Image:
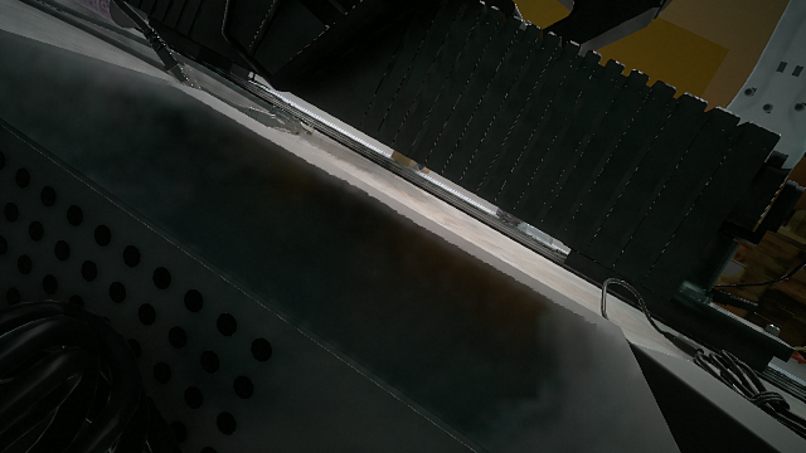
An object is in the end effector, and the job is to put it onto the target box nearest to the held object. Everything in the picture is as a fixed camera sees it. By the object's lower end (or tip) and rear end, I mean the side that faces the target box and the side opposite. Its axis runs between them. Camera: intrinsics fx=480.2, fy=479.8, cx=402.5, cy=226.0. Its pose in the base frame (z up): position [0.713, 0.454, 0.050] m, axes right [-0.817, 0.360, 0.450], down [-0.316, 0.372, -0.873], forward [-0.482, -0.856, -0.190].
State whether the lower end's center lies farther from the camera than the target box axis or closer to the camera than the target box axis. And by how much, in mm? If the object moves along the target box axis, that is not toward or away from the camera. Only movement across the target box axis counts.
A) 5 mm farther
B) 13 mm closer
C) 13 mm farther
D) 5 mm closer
C

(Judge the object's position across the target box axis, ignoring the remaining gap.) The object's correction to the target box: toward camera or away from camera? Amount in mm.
Toward camera, 13 mm.

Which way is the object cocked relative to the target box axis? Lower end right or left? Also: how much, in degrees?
1 deg left

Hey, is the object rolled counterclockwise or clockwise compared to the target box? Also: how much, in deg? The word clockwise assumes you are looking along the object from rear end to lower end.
1 deg counterclockwise

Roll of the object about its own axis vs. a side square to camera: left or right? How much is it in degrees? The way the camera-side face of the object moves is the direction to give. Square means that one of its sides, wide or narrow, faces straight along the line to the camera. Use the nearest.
25 deg left

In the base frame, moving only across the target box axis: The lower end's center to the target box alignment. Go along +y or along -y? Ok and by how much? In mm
12 mm +y

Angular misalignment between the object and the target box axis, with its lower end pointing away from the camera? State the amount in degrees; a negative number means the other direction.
1

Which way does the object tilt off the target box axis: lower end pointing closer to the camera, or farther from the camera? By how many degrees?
1 deg farther

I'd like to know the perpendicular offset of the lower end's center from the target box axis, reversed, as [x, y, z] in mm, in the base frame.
[5.2, 11.8, 0.0]

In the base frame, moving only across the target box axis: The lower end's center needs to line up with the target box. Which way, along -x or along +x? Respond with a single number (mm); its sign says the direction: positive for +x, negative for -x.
5
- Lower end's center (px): (348, 116)
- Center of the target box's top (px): (306, 190)
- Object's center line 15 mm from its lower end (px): (376, 57)
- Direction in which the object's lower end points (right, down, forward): [-0.46, 0.87, 0.20]
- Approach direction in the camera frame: [-0.45, 0.87, 0.19]
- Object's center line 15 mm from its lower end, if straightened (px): (376, 56)
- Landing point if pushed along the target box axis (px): (317, 182)
